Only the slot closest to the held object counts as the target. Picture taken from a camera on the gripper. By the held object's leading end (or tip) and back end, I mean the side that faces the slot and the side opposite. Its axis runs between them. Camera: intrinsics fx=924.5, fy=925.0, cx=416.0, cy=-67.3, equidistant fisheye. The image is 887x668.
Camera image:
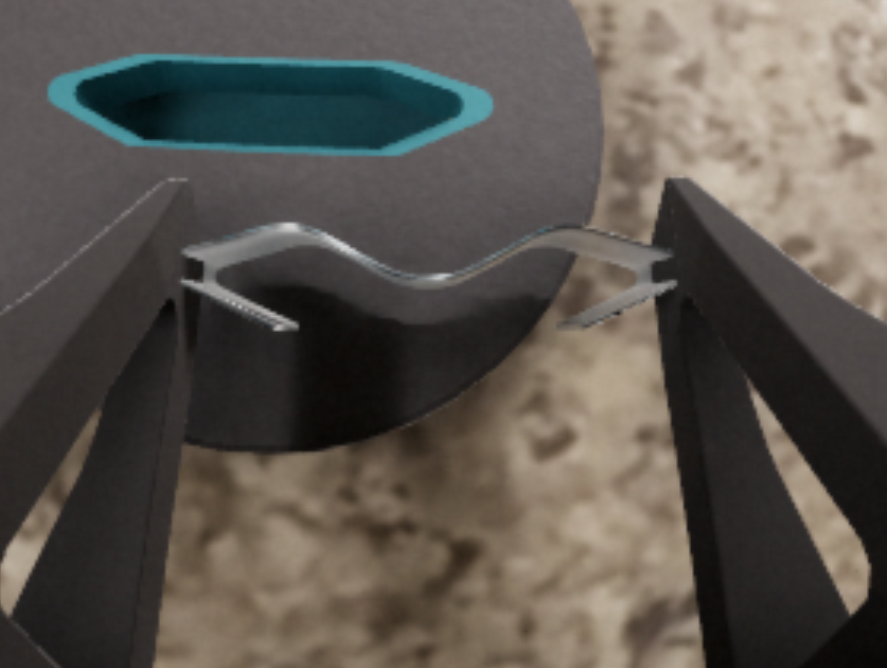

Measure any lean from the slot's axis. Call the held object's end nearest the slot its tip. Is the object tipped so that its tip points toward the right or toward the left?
Its tip points toward the right.
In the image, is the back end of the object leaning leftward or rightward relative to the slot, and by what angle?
Leftward, 3°
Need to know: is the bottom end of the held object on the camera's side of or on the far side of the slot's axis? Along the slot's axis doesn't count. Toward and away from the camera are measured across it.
camera's side
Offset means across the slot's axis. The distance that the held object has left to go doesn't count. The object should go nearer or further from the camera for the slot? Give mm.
Further, 33.1 mm.
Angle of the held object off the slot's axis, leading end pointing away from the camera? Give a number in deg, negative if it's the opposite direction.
+8
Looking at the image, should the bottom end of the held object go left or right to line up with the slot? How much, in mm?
left, 18.9 mm
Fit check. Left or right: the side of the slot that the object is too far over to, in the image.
Right
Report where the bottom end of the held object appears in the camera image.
[426, 287]
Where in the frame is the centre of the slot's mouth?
[263, 104]
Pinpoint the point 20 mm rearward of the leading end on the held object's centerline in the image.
[428, 281]
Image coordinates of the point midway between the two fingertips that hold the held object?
[428, 221]
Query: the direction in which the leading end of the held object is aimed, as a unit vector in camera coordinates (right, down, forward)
[0.00, 0.41, 0.91]
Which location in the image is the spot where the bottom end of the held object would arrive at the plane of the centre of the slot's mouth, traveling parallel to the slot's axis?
[425, 292]
